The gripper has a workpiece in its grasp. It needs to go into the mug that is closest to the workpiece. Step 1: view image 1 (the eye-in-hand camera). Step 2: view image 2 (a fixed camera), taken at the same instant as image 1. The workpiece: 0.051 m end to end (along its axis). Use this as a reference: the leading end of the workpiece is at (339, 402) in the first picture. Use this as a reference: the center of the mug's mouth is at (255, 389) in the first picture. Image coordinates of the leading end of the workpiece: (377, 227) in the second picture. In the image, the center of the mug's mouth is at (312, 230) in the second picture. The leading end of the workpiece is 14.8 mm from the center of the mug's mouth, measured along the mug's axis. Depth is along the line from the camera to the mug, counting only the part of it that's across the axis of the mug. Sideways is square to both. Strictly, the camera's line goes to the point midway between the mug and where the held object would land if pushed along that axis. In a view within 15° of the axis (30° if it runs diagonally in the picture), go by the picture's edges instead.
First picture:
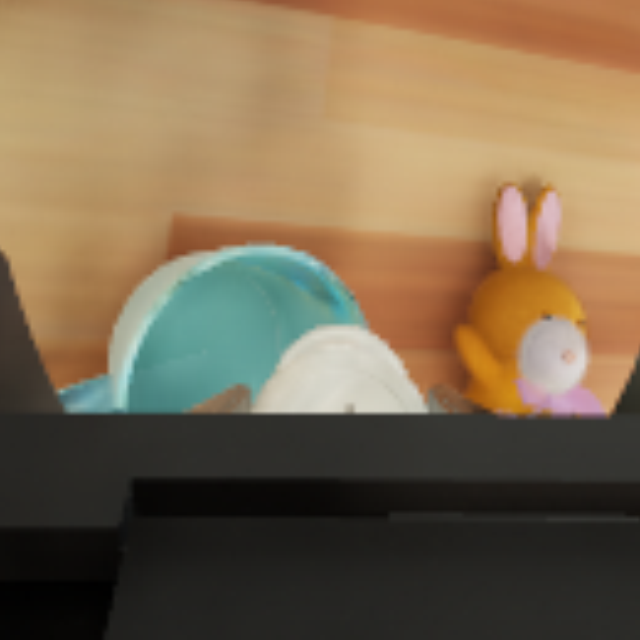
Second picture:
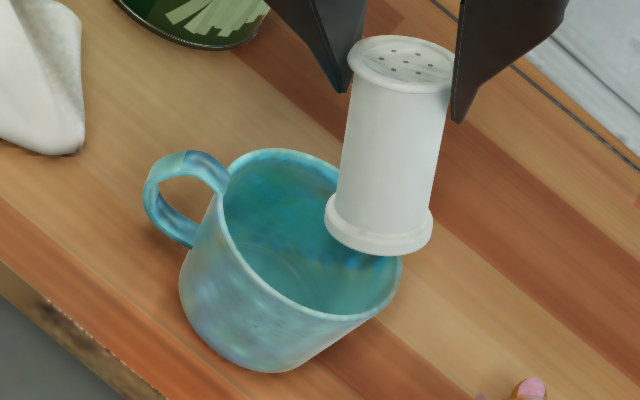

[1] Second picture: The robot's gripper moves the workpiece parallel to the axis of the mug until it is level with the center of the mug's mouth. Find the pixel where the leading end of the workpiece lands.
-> (350, 257)

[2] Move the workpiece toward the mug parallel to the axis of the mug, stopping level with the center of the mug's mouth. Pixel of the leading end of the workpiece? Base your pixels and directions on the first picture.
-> (310, 384)

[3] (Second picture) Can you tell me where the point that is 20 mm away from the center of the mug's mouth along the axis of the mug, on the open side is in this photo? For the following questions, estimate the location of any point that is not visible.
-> (348, 187)

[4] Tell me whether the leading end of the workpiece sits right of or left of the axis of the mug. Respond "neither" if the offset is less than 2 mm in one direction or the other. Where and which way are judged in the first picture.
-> right

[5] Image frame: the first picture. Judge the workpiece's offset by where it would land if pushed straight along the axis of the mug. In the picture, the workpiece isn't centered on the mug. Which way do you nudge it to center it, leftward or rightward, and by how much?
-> Leftward, 13.0 mm

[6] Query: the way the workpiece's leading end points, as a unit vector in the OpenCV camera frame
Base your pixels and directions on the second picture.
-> [-0.12, 0.84, 0.52]

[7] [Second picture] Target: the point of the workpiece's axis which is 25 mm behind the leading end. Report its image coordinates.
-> (391, 148)

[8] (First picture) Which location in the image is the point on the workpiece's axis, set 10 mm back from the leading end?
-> (339, 410)

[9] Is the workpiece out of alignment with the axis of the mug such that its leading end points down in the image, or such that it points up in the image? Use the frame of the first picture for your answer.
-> down

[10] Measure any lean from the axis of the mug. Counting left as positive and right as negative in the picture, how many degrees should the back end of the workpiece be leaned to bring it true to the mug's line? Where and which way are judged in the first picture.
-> -25°

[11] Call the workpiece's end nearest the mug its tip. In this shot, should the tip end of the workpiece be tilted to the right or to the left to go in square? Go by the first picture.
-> It should be tilted to the left.

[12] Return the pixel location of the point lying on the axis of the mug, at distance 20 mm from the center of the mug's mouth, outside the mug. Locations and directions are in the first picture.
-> (291, 415)

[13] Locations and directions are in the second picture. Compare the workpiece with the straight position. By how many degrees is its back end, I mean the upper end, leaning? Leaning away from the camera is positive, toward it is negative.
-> +4°
